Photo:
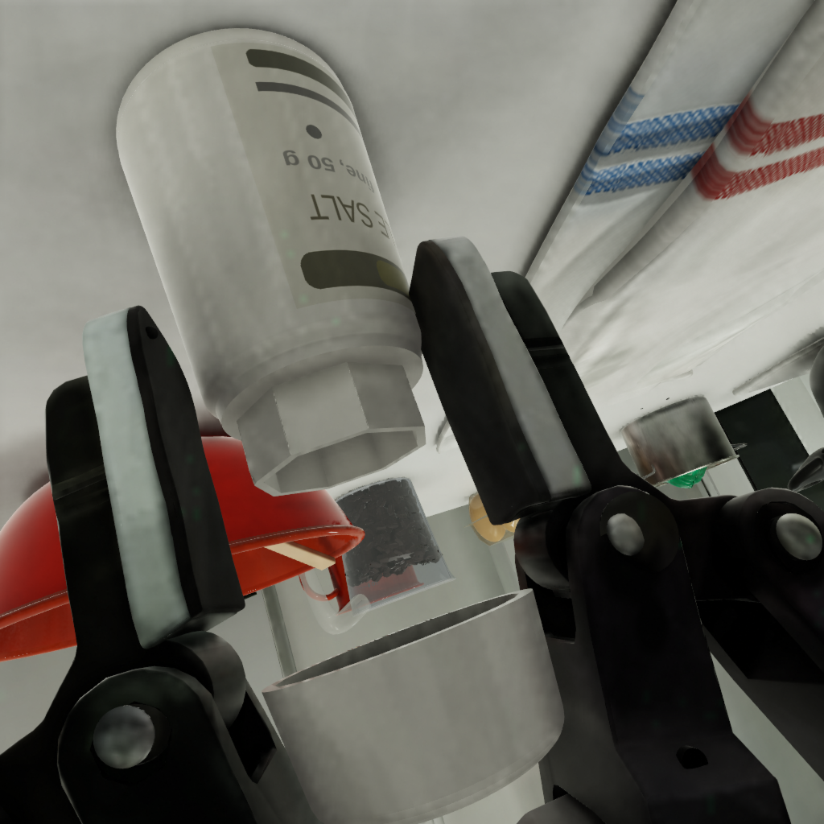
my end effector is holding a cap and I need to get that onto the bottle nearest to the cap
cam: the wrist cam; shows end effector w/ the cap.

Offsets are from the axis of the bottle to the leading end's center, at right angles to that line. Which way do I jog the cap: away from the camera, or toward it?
away
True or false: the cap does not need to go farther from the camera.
False
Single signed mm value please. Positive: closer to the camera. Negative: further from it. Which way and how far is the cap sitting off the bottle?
13.6
